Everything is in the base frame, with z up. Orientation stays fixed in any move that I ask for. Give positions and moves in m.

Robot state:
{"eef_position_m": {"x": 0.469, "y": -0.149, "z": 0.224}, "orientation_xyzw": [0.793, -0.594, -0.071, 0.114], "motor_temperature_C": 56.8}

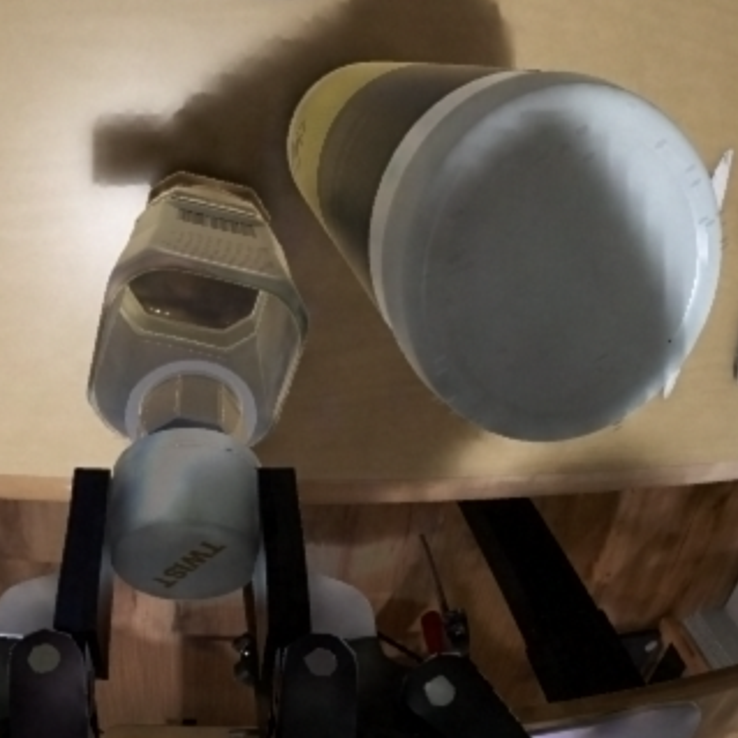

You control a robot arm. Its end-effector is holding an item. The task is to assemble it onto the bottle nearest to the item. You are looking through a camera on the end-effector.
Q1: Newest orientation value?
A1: [0.793, -0.594, -0.071, 0.114]

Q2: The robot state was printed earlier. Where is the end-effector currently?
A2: {"x": 0.469, "y": -0.149, "z": 0.224}
